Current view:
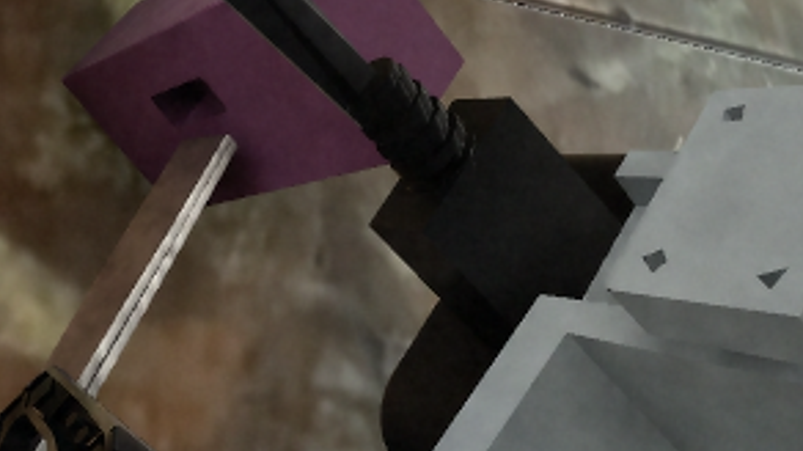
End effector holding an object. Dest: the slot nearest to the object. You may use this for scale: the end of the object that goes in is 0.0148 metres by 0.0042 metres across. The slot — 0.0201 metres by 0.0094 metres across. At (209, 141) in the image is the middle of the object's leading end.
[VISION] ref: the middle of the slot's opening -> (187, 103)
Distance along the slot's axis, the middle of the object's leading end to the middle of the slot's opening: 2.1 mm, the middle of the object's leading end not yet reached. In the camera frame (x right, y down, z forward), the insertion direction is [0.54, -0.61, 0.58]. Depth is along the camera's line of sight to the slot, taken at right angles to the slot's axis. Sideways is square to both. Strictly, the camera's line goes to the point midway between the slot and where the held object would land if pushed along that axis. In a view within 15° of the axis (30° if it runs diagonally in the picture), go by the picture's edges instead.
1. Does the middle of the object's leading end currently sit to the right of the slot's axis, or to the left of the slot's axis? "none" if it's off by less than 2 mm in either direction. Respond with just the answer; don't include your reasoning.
Right
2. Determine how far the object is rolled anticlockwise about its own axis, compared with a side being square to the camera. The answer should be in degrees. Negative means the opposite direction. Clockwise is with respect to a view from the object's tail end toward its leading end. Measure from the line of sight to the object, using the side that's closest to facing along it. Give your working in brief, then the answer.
Across its leading end, its midline runs from (204, 135) to (215, 148)
Square to the camera, that would run from (201, 137) to (218, 146)
So it's rolled about 33° clockwise
So: -33
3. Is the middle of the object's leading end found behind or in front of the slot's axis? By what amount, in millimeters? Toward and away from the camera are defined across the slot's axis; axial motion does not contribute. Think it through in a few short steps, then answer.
Leading end at (209, 141), slot at (187, 103)
Gap along the axis ≈ 2.1 mm
Pushed straight in, it lands at (215, 135)
Its miss has a component of 6.9 px away from the viewer
Scale that way ≈ 2.53 px/mm
Offset = 6.9 / 2.53 = 2.7 mm
So: Behind, 2.7 mm
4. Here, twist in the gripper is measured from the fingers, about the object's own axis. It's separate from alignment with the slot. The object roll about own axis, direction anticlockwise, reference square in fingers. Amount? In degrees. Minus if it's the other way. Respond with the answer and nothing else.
-9
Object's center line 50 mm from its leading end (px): (92, 340)
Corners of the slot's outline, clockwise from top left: (149, 97), (200, 76), (229, 110), (176, 129)
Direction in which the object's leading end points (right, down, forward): [0.45, -0.69, 0.57]
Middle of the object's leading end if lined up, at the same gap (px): (182, 110)
